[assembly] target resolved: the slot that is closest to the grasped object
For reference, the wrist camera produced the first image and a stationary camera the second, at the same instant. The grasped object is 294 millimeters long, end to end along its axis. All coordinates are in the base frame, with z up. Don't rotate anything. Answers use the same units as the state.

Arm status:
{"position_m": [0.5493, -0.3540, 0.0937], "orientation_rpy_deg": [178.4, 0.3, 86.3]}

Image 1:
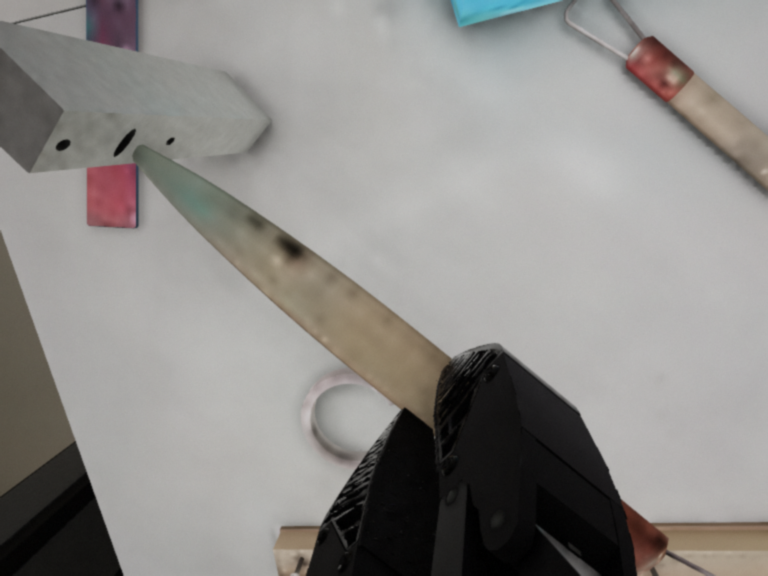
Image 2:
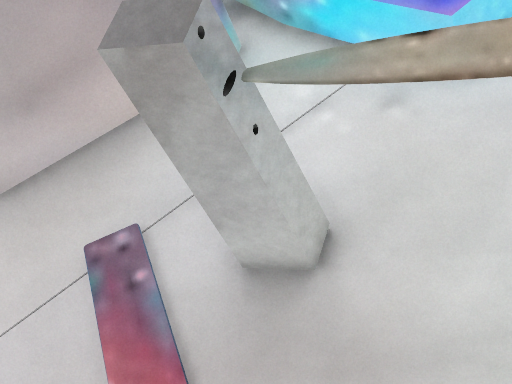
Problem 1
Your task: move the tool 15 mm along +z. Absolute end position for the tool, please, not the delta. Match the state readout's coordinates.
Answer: [0.5493, -0.3540, 0.1087]
